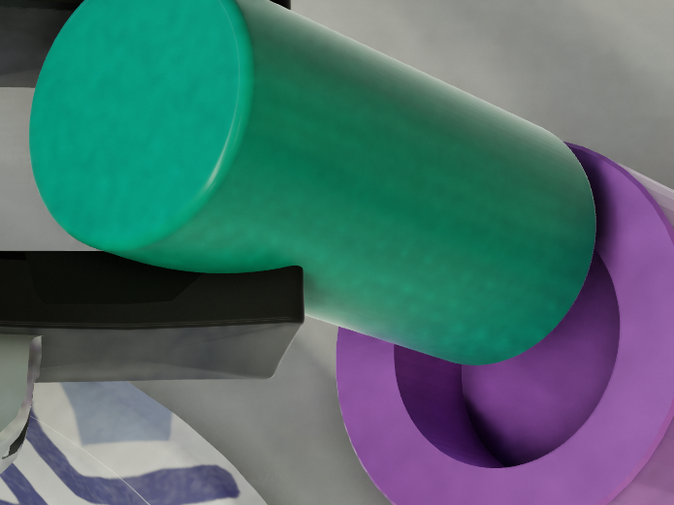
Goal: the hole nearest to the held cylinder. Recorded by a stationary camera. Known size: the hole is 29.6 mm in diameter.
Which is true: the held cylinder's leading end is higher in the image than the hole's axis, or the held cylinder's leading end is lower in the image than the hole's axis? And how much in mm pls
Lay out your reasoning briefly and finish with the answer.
Leading end at (493, 244), hole at (503, 338)
Gap along the axis ≈ 3.6 mm
Pushed straight in, it lands at (509, 250)
Its miss has a component of 84.6 px toward the top of the picture
Scale that way ≈ 8.8 px/mm
Offset = 84.6 / 8.8 = 9.6 mm
Answer: 9.6 mm higher
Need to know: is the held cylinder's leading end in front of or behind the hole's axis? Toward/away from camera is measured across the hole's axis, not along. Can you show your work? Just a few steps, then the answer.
Leading end at (493, 244), hole at (503, 338)
Gap along the axis ≈ 3.6 mm
Pushed straight in, it lands at (509, 250)
Its miss has a component of 25.9 px away from the viewer
Scale that way ≈ 7.41 px/mm
Offset = 25.9 / 7.41 = 3.5 mm
Answer: behind
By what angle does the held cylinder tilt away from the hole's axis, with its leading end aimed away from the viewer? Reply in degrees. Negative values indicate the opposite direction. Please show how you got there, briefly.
If it were straight, the held cylinder would be seen about 33° from end-on
It's seen about 37° from end-on
Its back end leans 37 - 33 = 4° away from the viewer, so its leading end points toward the viewer
Answer: -4
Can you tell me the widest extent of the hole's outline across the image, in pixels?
261
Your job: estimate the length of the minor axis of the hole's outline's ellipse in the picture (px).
220
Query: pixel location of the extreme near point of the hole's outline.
(609, 379)
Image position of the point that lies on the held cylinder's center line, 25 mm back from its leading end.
(359, 191)
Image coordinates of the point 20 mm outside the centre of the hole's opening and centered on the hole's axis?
(408, 306)
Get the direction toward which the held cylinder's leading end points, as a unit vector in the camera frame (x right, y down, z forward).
[0.61, 0.18, 0.77]
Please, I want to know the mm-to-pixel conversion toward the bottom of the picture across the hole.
8.8
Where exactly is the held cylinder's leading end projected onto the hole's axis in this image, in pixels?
(487, 333)
